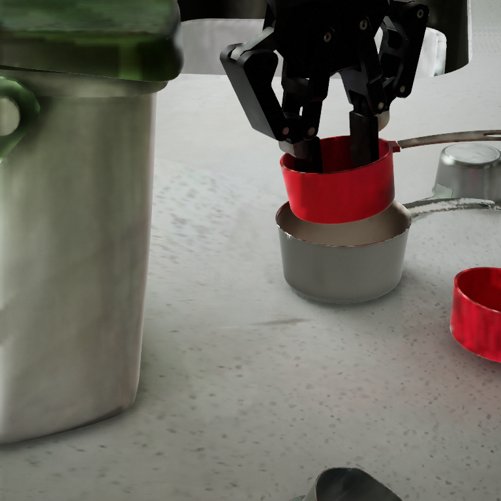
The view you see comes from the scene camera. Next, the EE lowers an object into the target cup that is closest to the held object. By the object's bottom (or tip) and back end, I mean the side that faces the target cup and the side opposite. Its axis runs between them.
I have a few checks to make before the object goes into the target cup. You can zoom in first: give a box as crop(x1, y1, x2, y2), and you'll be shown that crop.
crop(231, 40, 501, 310)
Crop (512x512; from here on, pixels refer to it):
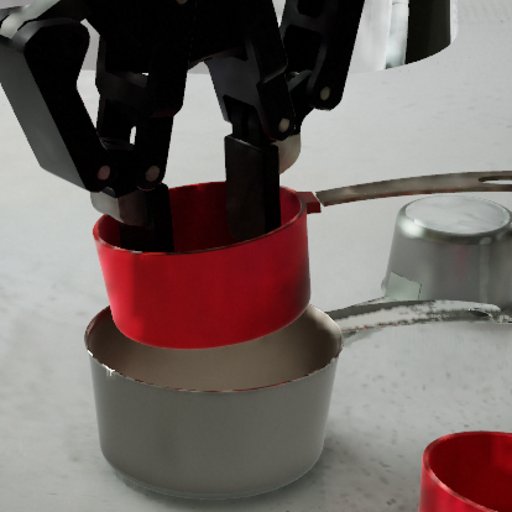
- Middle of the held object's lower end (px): (212, 314)
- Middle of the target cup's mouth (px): (213, 335)
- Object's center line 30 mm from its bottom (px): (202, 232)
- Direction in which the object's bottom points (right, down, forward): [0.15, 0.91, 0.39]
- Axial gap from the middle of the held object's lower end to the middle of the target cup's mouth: 7.6 mm
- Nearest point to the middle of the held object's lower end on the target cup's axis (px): (213, 315)
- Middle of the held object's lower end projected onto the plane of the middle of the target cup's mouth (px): (212, 334)

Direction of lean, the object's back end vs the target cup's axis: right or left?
Left

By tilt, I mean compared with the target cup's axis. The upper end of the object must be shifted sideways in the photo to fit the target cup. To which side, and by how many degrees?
Right, 8°

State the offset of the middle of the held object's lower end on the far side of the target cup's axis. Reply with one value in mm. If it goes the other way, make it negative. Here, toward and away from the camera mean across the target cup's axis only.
1.0

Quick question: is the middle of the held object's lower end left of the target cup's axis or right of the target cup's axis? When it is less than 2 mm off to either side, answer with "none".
none

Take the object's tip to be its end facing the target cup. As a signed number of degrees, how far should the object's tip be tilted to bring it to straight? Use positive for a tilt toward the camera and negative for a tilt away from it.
-4°

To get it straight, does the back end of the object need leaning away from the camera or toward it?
Toward the camera
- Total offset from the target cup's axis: 1.0 mm
